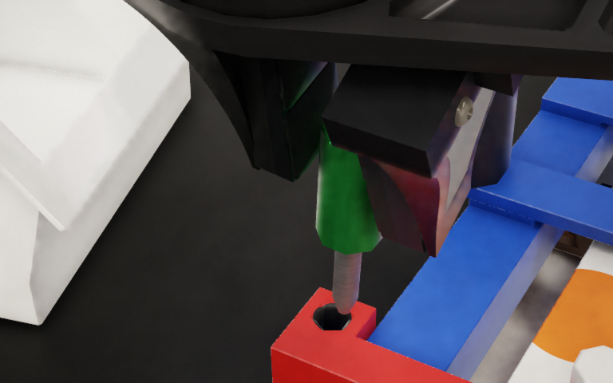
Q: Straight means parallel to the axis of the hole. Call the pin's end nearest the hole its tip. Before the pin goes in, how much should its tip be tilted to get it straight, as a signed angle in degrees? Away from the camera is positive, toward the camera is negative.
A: -2°
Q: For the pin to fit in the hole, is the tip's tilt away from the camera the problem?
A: Yes
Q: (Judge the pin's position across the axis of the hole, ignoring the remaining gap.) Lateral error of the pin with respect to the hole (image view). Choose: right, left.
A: Right
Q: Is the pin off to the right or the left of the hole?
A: It's off to the right.
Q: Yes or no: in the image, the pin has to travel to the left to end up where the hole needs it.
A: Yes
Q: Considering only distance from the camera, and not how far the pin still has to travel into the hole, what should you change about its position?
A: Move it farther from the camera
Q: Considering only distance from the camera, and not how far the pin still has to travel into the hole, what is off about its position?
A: It is too close to the camera
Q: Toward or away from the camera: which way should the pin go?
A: Away from the camera
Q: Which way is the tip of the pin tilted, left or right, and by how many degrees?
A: Left, 3 degrees
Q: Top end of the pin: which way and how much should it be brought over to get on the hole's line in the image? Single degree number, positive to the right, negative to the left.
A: -3°
